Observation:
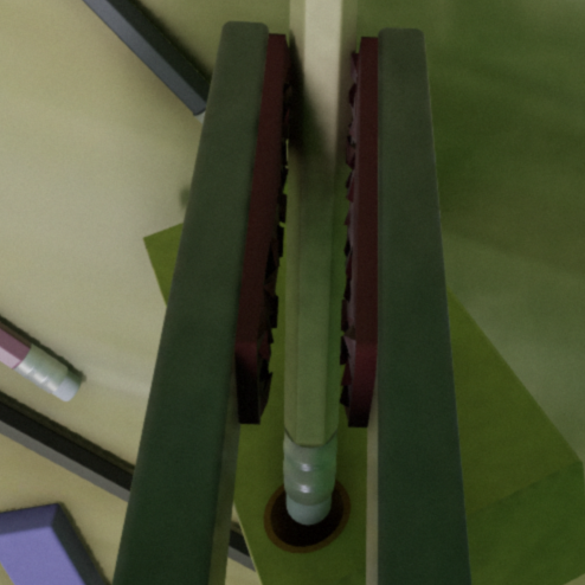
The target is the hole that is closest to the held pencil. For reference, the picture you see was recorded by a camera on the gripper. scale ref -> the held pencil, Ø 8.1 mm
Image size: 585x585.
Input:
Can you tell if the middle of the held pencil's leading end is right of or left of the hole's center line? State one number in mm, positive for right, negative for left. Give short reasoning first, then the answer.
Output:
Leading end at [308, 507], hole at [306, 511]
Gap along the axis ≈ 0.7 mm
Pushed straight in, it lands at [309, 510]
Its miss has a component of 2.8 px right
Scale that way ≈ 6.5 px/mm
Offset = 2.8 / 6.5 = 0.4 mm
=> 0.4
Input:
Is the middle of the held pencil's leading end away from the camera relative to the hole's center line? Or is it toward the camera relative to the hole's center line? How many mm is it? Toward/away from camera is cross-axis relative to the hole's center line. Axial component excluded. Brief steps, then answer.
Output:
Leading end at [308, 507], hole at [306, 511]
Gap along the axis ≈ 0.7 mm
Pushed straight in, it lands at [309, 510]
Its miss has a component of 0.5 px away from the camera
Scale that way ≈ 5.51 px/mm
Offset = 0.5 / 5.51 = 0.1 mm
=> away, 0.1 mm
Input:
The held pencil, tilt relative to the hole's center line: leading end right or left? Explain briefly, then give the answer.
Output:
Leading end at [308, 507]
50 mm back along its center line: [316, 256]
If it were straight, that would be at [238, 261]
The difference has a component of 75.4 px right
At about 7.52 px/mm, that's 75.4 / 7.52 = 10.0 mm
Its tail end leans asin(10.0 / 50) = 12° that way, so its leading end points left
=> left
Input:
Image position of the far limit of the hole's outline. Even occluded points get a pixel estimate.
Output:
[298, 481]
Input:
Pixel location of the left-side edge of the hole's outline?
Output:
[270, 525]
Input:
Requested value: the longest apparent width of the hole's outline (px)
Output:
77 px
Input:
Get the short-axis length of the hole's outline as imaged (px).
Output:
64 px
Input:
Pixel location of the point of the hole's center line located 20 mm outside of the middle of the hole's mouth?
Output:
[281, 422]
